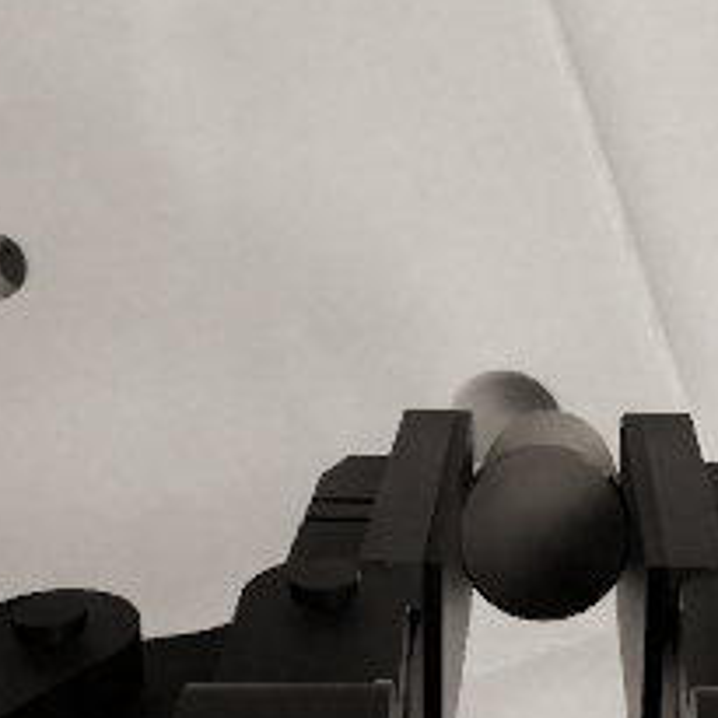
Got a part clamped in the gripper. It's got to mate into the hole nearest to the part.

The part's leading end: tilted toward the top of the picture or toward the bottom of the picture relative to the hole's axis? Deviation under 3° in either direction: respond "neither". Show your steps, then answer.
Leading end at [549, 476]
30 mm back along its center line: [546, 507]
If it were straight, that would be at [544, 540]
The difference has a component of 32.9 px toward the top of the picture
At about 9.63 px/mm, that's 32.9 / 9.63 = 3.4 mm
Its rear end leans asin(3.4 / 30) = 7° that way, so its leading end points toward the bottom of the picture
Final answer: Down
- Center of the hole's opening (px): [502, 431]
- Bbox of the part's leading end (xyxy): [483, 410, 615, 541]
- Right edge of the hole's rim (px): [563, 431]
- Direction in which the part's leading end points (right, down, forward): [0.00, 0.01, 1.00]
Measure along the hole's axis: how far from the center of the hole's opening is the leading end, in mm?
Can't tell exactly when looking along the axis: roughly 18 to 41 mm. A look from the side would settle it.
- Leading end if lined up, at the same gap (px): [492, 472]
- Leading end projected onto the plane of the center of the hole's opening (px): [552, 435]
